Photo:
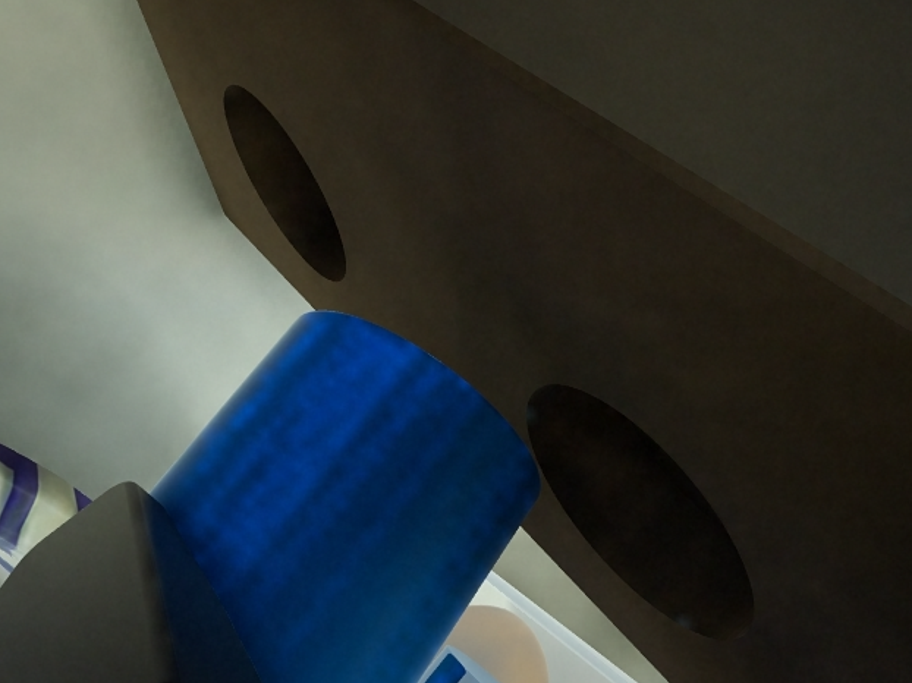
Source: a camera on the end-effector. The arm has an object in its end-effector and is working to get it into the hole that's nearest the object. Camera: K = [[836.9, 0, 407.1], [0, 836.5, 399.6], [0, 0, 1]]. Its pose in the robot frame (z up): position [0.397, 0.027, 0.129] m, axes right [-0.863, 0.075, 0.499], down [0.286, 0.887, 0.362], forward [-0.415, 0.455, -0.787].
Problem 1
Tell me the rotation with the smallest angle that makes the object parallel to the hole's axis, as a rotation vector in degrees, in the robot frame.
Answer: [-5, 14, -11]
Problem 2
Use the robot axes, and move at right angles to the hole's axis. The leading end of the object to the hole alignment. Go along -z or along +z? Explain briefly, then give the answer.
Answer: Move down in the image ≈ 20.4 mm, along [-0.22, 0.69, 0.69]
Move farther from the camera ≈ 0.6 mm, along [-0.21, 0.66, -0.72]
z: 20.4 × 0.69 + 0.6 × -0.72 = 13.6 mm
So: +z
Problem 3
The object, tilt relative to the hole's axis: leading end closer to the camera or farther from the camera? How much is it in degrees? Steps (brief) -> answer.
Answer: If it were straight, the object would be seen about 75° from end-on
It's seen about 71° from end-on
Its rear end leans 75 - 71 = 4° closer to the camera, so its leading end points farther from the camera
So: 4° farther
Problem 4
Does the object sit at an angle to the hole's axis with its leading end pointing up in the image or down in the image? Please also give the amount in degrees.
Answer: 18° up
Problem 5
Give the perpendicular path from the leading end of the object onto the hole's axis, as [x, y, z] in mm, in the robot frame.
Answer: [-4.7, 14.5, 13.7]
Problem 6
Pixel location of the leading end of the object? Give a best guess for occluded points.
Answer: [414, 411]
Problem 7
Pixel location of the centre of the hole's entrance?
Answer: [627, 512]
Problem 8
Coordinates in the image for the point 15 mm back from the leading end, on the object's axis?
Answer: [323, 533]
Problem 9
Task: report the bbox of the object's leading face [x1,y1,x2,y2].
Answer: [295, 307, 543, 503]
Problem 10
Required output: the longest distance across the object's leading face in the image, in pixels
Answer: 299
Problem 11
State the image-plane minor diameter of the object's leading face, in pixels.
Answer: 100
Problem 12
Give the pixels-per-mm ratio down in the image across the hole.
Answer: 10.3
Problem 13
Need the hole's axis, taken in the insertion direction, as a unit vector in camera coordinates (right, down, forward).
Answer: [0.80, -0.55, 0.26]
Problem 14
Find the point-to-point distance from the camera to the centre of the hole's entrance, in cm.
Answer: 8.7 cm
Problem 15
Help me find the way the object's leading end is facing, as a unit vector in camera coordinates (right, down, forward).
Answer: [0.57, -0.75, 0.33]
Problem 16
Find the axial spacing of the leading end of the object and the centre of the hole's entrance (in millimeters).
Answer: 11.7
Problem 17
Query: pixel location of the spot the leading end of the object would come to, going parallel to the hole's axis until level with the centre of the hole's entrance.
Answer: [505, 349]
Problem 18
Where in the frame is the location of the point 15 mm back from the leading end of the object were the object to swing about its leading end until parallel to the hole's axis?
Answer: [288, 498]
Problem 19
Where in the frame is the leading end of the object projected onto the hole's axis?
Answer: [538, 582]
